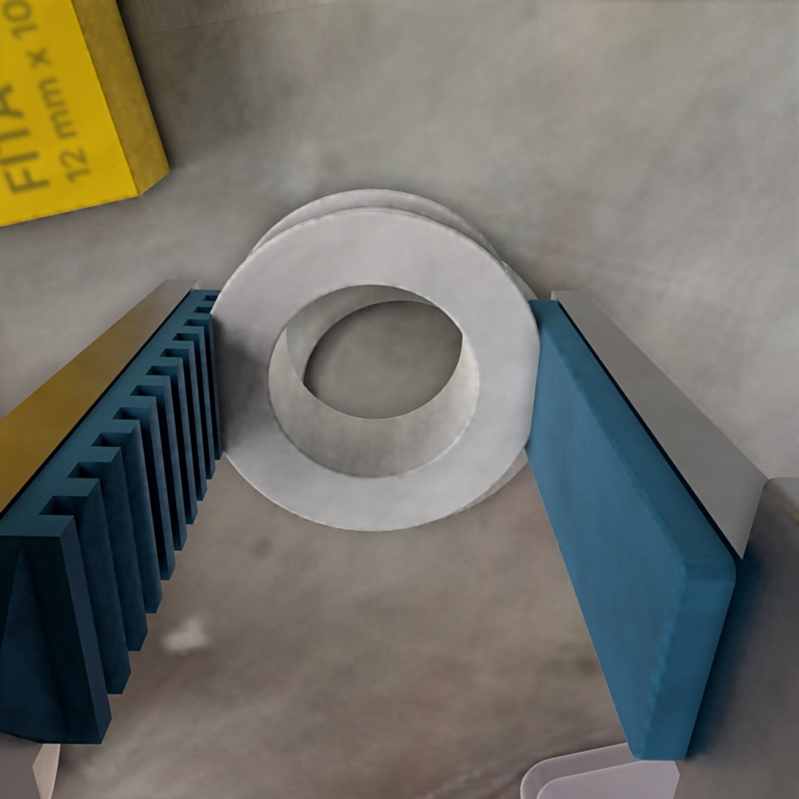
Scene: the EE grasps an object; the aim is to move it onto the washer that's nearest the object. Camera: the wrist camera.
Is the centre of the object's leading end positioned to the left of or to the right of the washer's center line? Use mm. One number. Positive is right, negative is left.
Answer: -1

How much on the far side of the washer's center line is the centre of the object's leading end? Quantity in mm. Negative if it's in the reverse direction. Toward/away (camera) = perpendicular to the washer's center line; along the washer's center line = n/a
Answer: -16

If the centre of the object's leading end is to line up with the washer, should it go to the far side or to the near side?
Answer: far side

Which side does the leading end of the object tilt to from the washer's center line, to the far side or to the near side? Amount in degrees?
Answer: 2° to the far side

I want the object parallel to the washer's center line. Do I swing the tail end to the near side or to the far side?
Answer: far side

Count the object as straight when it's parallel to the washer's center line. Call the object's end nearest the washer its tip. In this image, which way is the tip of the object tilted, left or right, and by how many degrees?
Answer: Right, 5 degrees

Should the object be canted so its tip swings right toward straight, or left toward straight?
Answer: Left
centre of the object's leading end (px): (374, 339)
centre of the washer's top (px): (399, 392)
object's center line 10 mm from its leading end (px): (373, 368)
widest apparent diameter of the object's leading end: 292 px
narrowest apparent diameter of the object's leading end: 276 px
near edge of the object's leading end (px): (334, 193)
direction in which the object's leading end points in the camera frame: [-0.02, -0.40, 0.92]
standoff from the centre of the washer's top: 18 mm
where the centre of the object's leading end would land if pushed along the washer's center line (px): (364, 299)
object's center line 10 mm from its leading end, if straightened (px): (382, 368)
